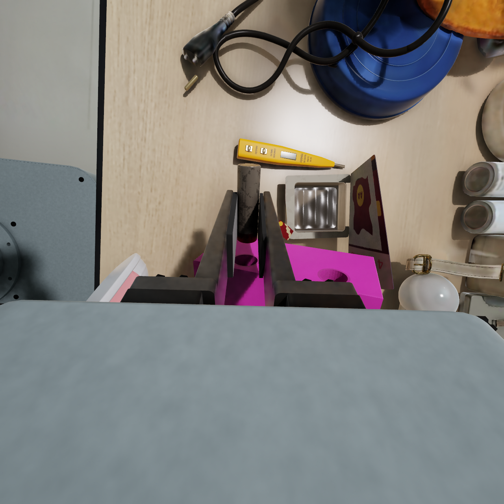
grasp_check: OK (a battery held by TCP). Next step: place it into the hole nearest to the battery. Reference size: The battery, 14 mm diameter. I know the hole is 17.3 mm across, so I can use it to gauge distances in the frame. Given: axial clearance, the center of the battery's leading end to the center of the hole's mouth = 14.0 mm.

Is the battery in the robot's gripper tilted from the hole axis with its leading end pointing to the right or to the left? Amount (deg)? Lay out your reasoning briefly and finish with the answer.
Leading end at (246, 240)
50 mm back along its center line: (249, 165)
If it were straight, that would be at (248, 164)
The difference has a component of 0.9 px to the right
At about 1.66 px/mm, that's 0.9 / 1.66 = 0.5 mm
Its back end leans asin(0.5 / 50) = 1° that way, so its leading end points to the left
So: left, 1°
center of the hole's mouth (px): (245, 260)
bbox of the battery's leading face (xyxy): [237, 236, 256, 245]
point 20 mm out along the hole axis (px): (246, 233)
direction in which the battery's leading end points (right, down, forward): [-0.04, 0.89, 0.46]
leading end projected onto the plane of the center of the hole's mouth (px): (246, 258)
